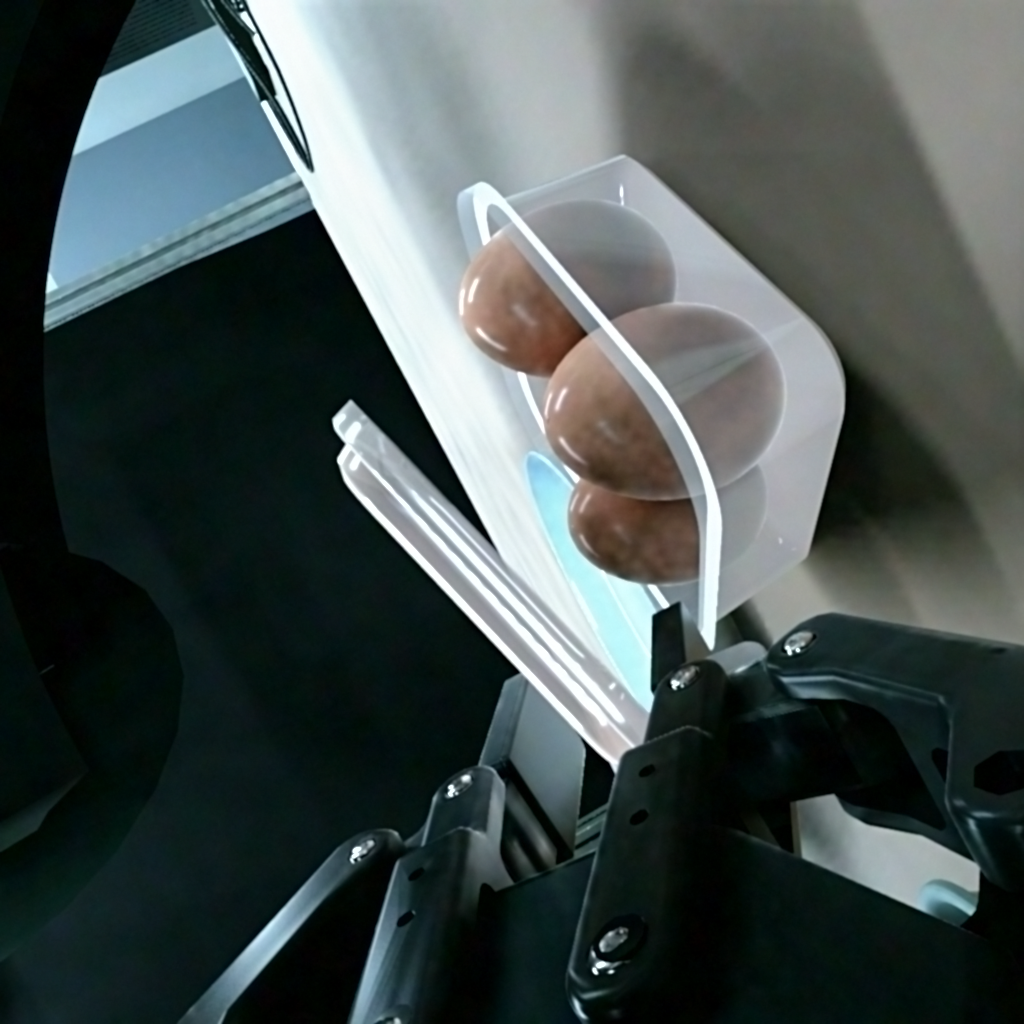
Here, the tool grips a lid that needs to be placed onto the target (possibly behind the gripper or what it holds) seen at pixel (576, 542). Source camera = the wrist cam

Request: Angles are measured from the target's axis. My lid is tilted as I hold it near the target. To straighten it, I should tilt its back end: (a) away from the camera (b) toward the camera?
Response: b

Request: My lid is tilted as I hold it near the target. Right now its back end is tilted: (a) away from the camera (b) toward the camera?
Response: a

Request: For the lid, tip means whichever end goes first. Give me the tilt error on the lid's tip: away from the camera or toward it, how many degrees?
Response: Toward the camera, 4.3°

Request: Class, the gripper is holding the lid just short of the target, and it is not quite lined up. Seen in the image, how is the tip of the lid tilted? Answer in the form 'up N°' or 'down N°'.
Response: up 14.9°

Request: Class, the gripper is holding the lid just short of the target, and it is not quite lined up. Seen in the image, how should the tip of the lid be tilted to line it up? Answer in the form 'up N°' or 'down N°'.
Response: down 14.9°

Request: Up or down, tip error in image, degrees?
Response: Up 14.9°
